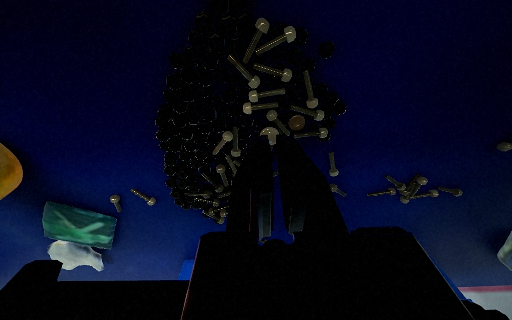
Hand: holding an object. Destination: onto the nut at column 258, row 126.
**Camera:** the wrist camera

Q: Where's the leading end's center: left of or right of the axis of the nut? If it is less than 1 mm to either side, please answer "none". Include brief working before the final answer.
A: Leading end at (269, 135), nut at (258, 126)
Gap along the axis ≈ 7.8 mm
Pushed straight on, it lands at (268, 130)
Its miss has a component of 9.3 px right
Scale that way ≈ 1.59 px/mm
Offset = 9.3 / 1.59 = 5.8 mm
Answer: right

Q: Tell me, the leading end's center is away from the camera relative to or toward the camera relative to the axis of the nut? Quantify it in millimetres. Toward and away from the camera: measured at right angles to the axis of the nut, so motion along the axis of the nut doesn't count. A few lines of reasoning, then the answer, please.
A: Leading end at (269, 135), nut at (258, 126)
Gap along the axis ≈ 7.8 mm
Pushed straight on, it lands at (268, 130)
Its miss has a component of 5.3 px away from the camera
Scale that way ≈ 1.46 px/mm
Offset = 5.3 / 1.46 = 3.6 mm
Answer: away, 3.6 mm
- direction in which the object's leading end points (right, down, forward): [-0.02, -0.59, 0.81]
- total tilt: 2°
